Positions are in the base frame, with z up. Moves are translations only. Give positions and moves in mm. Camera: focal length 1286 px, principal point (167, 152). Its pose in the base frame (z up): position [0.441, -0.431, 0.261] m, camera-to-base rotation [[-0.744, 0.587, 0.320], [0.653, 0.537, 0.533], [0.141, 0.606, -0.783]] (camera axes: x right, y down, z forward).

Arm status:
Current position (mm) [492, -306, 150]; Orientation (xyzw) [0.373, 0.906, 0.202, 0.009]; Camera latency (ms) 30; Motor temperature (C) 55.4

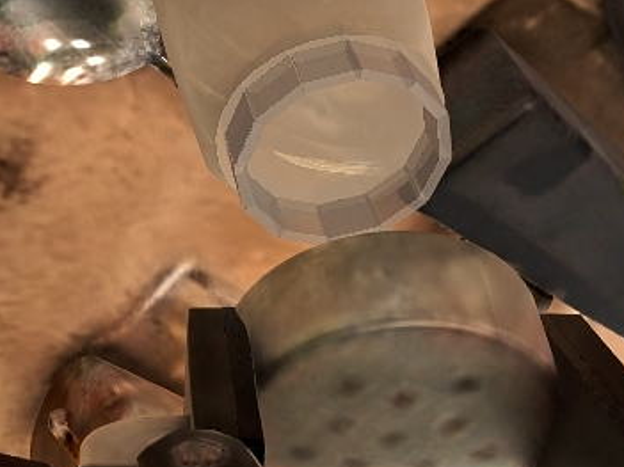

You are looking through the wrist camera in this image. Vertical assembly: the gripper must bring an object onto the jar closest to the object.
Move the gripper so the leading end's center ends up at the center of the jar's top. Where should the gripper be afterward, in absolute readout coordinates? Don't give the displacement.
[489, -300, 110]
